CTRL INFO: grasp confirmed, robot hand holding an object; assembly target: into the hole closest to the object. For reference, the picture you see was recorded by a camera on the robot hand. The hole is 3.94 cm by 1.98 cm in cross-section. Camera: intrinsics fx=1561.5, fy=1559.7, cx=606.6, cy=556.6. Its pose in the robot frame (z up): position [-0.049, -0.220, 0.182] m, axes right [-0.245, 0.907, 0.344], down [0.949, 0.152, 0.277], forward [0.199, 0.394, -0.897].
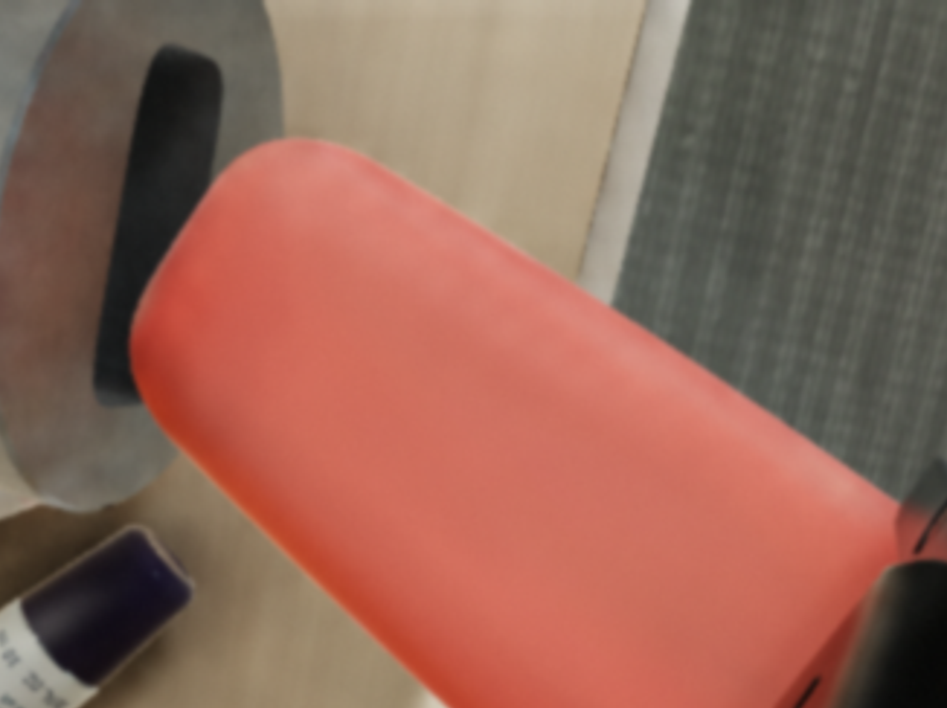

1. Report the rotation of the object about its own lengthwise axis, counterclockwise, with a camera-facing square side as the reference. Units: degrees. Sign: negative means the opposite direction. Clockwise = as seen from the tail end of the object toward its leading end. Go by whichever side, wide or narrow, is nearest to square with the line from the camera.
9
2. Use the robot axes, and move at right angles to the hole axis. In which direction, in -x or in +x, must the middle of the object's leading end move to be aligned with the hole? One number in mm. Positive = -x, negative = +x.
-0.6
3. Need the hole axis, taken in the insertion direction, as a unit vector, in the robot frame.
[0.00, -0.85, -0.52]
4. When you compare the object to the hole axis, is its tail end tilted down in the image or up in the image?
Down
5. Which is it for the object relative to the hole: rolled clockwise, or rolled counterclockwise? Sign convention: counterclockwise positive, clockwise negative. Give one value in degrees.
-7
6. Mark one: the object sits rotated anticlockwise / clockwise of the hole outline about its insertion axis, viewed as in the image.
clockwise
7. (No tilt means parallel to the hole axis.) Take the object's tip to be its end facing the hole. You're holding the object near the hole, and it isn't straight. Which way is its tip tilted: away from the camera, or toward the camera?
away
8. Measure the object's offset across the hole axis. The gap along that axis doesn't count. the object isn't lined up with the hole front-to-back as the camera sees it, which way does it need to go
back, away from the camera
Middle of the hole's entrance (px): (159, 232)
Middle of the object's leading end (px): (199, 240)
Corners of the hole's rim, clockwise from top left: (150, 35), (232, 64), (166, 400), (81, 412)
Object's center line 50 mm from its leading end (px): (552, 517)
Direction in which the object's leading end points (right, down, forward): [-0.76, -0.60, 0.23]
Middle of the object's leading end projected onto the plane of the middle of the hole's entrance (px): (147, 226)
